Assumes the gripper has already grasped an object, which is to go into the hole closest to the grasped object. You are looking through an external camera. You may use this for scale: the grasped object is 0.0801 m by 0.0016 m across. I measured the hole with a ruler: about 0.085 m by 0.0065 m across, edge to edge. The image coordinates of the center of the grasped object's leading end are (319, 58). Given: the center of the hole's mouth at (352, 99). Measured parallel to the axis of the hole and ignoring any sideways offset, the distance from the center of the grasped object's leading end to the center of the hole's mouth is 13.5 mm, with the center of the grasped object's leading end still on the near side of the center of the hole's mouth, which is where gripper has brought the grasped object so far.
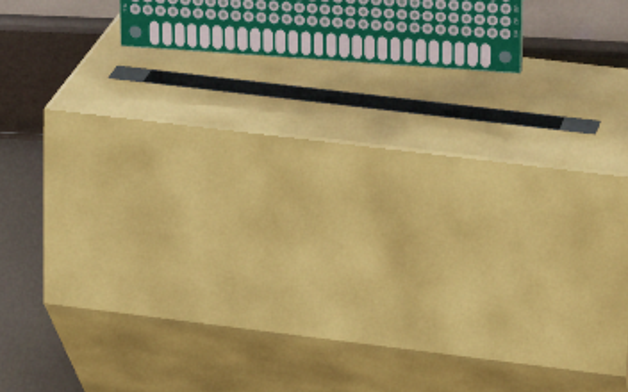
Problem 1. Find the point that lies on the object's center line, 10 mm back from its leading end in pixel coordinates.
(319, 10)
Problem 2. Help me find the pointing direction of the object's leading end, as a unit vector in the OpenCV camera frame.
[0.00, 0.91, 0.40]
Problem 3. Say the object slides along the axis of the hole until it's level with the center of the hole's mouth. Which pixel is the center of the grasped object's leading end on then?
(317, 123)
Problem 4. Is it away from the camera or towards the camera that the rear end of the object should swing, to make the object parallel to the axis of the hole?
towards
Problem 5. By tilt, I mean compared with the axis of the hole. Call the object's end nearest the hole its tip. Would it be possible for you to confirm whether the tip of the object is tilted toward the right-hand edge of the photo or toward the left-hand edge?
It is tilted toward the right-hand edge.
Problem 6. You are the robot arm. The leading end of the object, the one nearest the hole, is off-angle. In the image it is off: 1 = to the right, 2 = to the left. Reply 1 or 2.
1
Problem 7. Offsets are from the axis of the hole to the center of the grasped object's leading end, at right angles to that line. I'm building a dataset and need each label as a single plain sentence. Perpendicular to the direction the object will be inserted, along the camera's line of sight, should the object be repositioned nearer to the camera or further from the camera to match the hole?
It should be repositioned further from the camera.
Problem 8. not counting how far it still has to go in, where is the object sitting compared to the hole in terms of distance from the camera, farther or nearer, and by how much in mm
nearer, 13.1 mm
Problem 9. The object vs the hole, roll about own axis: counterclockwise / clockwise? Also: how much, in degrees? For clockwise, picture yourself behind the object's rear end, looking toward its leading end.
0 degrees
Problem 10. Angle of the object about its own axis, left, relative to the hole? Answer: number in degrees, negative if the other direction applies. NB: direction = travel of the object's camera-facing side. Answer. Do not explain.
0
